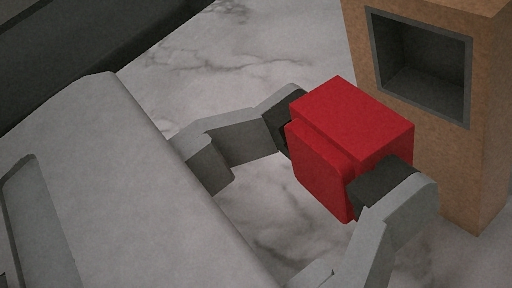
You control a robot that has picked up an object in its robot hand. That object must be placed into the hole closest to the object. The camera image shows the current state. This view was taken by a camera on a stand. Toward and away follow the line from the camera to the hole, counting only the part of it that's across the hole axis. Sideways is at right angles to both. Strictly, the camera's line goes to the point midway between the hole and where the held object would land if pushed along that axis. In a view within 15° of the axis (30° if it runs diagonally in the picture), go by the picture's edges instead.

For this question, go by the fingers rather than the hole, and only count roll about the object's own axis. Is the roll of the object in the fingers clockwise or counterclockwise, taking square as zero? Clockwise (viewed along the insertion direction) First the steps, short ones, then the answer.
Across its leading end, its midline runs from (341, 111) to (413, 163)
Square in the fingers, that would run from (341, 112) to (413, 161)
So it's rolled about 2° clockwise
Answer: clockwise
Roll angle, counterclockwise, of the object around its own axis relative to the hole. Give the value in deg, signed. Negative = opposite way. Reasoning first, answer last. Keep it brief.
Across its leading end, its midline runs from (341, 111) to (413, 163)
Matched to the hole, that would run from (341, 112) to (413, 162)
So it's rolled about 2° clockwise
Answer: -2
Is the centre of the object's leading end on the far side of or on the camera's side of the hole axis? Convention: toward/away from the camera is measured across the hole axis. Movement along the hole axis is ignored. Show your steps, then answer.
Leading end at (374, 135), hole at (417, 68)
Gap along the axis ≈ 29.3 mm
Pushed straight in, it lands at (432, 79)
Its miss has a component of 2.6 px towards the camera
Scale that way ≈ 1.89 px/mm
Offset = 2.6 / 1.89 = 1.4 mm
Answer: camera's side
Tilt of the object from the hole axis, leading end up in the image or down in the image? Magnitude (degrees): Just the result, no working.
down, 9 degrees
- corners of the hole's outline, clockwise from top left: (370, 12), (465, 41), (463, 123), (381, 87)
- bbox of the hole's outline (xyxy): [370, 12, 465, 123]
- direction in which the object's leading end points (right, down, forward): [0.82, -0.51, 0.26]
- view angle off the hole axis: 54 degrees
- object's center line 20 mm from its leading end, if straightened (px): (330, 177)
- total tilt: 9 degrees
